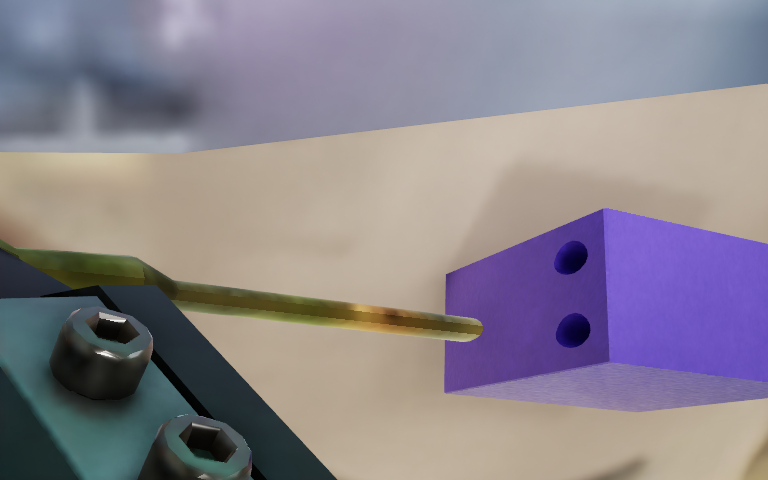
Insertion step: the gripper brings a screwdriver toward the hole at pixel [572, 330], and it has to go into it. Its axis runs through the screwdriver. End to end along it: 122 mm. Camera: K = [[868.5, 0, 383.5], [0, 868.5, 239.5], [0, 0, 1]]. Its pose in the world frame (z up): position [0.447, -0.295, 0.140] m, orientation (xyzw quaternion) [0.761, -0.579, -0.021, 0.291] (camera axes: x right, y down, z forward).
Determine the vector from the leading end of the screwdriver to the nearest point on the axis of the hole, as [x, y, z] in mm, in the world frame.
[-0.1, 0.0, -4.4]
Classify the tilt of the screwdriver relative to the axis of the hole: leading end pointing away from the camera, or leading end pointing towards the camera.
away
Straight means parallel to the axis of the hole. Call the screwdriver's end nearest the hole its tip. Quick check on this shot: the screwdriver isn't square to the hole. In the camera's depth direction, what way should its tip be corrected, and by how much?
Toward the camera, 13°
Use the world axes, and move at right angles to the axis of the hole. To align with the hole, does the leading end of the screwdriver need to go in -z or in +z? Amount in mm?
-z, 4.4 mm
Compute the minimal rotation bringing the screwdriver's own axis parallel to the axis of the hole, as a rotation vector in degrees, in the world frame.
[-11, 0, 6]
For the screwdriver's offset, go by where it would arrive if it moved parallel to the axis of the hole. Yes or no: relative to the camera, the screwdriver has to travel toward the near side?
No
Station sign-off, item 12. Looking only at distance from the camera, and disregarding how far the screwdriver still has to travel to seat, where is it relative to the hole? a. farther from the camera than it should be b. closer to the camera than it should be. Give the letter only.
b
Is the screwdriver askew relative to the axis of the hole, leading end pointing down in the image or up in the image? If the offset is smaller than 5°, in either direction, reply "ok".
ok
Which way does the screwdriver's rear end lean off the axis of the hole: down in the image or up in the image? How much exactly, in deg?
0°
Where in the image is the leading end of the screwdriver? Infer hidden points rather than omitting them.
(468, 330)
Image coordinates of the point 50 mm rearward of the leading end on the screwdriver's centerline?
(136, 287)
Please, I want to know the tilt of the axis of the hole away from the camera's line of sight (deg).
52°
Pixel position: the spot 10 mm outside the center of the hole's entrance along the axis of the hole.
(520, 323)
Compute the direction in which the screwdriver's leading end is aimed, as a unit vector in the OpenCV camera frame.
[0.78, 0.16, 0.61]
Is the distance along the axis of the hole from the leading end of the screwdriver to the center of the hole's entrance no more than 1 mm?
no
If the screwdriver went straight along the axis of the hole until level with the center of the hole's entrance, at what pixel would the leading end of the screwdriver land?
(586, 346)
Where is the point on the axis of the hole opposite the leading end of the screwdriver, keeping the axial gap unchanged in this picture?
(456, 313)
